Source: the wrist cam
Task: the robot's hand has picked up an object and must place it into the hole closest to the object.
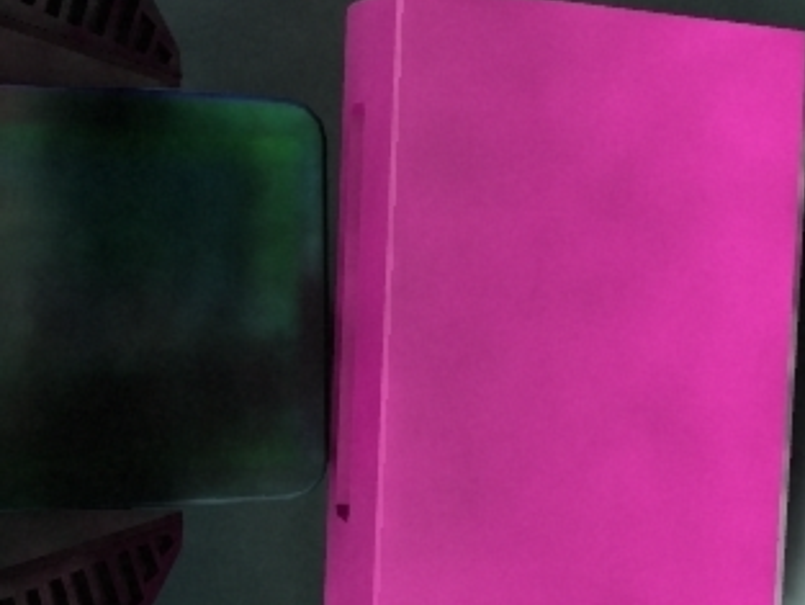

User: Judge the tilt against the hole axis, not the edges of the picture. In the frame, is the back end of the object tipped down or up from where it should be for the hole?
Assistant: down

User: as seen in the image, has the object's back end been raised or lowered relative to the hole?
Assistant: it's been lowered.

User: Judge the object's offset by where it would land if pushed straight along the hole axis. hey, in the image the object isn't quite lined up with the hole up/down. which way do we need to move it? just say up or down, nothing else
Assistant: down

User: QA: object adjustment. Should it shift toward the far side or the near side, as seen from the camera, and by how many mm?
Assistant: Near side, 8.8 mm

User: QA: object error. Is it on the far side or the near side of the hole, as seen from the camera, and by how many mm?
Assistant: Far side, 8.8 mm
